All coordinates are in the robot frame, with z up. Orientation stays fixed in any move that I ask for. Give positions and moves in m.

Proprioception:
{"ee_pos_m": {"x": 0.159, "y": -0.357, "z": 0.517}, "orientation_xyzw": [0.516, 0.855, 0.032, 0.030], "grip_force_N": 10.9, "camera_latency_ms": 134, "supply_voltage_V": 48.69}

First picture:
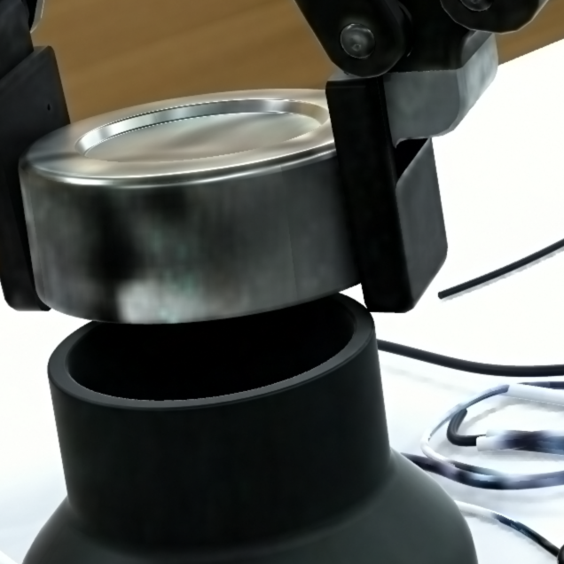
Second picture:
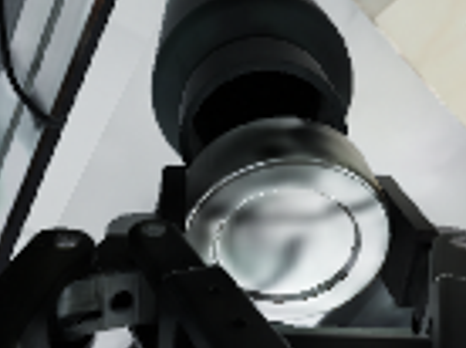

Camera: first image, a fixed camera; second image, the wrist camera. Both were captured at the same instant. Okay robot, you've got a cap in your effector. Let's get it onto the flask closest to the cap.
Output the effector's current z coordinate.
0.517 m
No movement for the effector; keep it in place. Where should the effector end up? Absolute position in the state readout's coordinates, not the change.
{"x": 0.159, "y": -0.357, "z": 0.517}
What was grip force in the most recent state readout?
10.9 N
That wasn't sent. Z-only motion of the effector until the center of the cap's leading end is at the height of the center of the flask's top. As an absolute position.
{"x": 0.159, "y": -0.357, "z": 0.512}
